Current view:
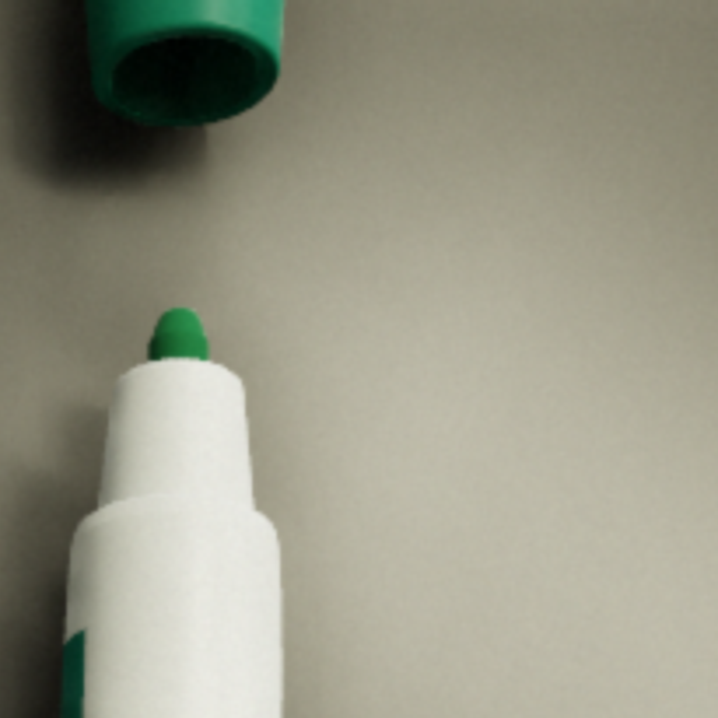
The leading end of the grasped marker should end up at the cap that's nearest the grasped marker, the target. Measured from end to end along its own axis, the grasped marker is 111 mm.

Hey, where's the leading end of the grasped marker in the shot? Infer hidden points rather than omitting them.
[179, 314]

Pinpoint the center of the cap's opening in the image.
[184, 80]

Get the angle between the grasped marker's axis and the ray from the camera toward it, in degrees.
60°

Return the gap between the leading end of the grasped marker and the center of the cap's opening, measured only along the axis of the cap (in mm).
23.9 mm

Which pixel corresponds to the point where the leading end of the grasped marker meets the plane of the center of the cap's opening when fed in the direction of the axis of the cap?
[186, 70]

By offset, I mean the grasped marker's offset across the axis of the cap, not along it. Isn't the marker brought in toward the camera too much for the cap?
Yes

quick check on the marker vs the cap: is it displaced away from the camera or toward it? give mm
toward the camera, 1.5 mm

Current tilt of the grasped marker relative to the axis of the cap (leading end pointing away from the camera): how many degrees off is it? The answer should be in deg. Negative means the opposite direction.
2

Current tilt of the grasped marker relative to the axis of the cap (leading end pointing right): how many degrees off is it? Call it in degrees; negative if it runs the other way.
0
